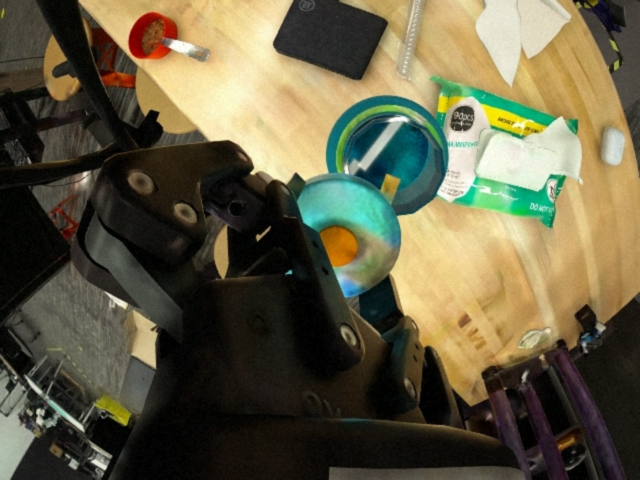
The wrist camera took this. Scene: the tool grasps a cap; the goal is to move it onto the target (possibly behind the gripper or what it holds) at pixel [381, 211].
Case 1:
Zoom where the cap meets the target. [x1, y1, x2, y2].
[210, 140, 430, 360]
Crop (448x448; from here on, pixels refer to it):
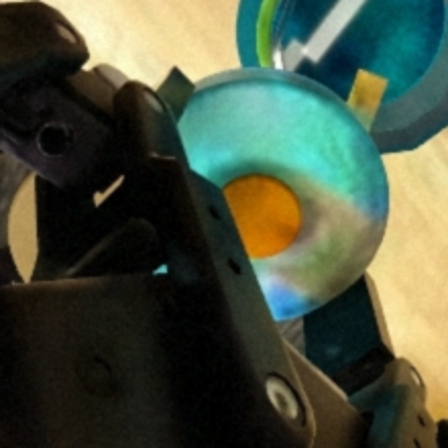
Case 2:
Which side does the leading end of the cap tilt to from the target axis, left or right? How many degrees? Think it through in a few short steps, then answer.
Leading end at (256, 189)
20 mm back along its center line: (257, 220)
If it were straight, that would be at (250, 224)
The difference has a component of 6.9 px right
At about 4.05 px/mm, that's 6.9 / 4.05 = 1.7 mm
Its rear end leans asin(1.7 / 20) = 5° that way, so its leading end points left
So: 5° left
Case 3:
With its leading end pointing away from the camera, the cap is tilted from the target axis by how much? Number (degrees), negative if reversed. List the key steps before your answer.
Leading end at (256, 189)
20 mm back along its center line: (257, 220)
If it were straight, that would be at (250, 224)
The difference has a component of 3.7 px toward the camera
At about 3.57 px/mm, that's 3.7 / 3.57 = 1.0 mm
Its rear end leans asin(1.0 / 20) = 3° that way, so its leading end points away from the camera
So: 3
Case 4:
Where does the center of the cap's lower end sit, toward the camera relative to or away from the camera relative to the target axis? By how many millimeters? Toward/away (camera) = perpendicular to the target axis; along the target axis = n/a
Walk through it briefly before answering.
Leading end at (256, 189), target at (349, 145)
Gap along the axis ≈ 17.2 mm
Pushed straight on, it lands at (260, 165)
Its miss has a component of 18.7 px away from the camera
Scale that way ≈ 3.08 px/mm
Offset = 18.7 / 3.08 = 6.1 mm
So: 6.1 mm away
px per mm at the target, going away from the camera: 3.1
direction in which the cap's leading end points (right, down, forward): [0.04, -0.40, 0.91]
